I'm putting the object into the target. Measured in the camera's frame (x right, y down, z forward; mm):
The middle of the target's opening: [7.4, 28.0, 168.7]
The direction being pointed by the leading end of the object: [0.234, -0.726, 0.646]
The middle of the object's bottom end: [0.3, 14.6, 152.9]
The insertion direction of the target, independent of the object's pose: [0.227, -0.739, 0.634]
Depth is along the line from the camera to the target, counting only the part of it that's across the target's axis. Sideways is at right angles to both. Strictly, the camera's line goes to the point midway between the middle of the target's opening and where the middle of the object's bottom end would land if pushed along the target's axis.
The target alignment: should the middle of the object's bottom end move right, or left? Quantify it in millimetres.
9.3 mm right

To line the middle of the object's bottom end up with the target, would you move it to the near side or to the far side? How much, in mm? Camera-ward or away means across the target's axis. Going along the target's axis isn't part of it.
19.7 mm to the far side

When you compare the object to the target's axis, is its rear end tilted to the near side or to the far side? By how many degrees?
0.9 degrees to the near side

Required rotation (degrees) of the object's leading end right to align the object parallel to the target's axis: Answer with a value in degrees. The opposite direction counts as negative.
-0.5
